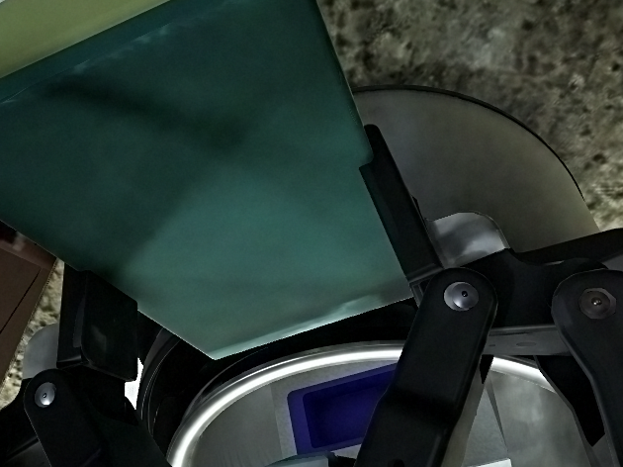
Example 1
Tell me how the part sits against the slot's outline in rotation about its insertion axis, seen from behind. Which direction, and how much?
Counterclockwise, 2 degrees
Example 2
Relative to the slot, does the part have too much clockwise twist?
No.
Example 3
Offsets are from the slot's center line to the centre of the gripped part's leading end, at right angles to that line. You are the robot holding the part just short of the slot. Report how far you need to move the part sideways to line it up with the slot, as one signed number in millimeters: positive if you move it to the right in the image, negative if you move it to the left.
-4.7 mm
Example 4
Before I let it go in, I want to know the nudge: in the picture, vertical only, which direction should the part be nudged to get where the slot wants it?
Down
